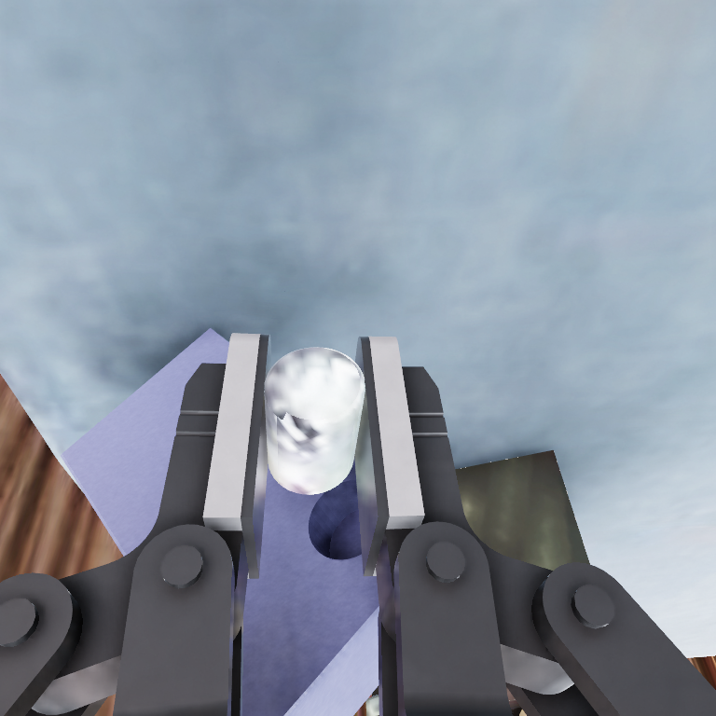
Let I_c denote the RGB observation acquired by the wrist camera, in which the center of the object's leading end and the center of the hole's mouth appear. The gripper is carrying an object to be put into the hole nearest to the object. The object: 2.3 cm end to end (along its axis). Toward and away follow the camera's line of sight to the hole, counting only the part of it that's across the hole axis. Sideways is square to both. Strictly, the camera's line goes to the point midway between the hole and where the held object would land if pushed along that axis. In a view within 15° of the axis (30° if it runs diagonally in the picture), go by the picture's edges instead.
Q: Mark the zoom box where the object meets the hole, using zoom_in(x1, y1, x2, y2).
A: zoom_in(140, 280, 460, 600)
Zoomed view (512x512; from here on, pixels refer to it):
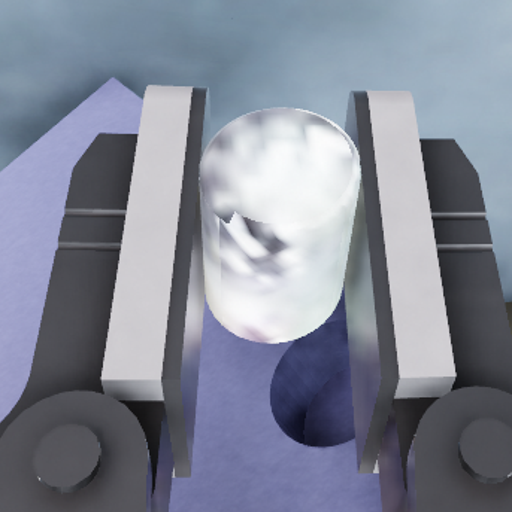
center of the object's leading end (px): (274, 281)
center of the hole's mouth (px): (332, 380)
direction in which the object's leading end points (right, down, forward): [-0.10, 0.65, 0.75]
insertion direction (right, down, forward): [0.30, 0.62, 0.72]
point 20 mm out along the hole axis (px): (280, 311)
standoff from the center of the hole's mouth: 22 mm
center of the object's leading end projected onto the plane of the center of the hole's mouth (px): (332, 361)

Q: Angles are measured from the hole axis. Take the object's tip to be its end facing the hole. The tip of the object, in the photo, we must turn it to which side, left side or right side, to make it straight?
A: right

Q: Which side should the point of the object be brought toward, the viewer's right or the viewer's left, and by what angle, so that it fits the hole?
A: The viewer's right, 19°

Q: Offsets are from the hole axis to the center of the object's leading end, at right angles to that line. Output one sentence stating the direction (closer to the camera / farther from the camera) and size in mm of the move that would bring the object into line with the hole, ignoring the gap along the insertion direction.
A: Move it 2 mm closer to the camera.

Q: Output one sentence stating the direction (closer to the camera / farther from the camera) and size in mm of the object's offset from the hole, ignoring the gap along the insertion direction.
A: The object is 2 mm farther from the camera.
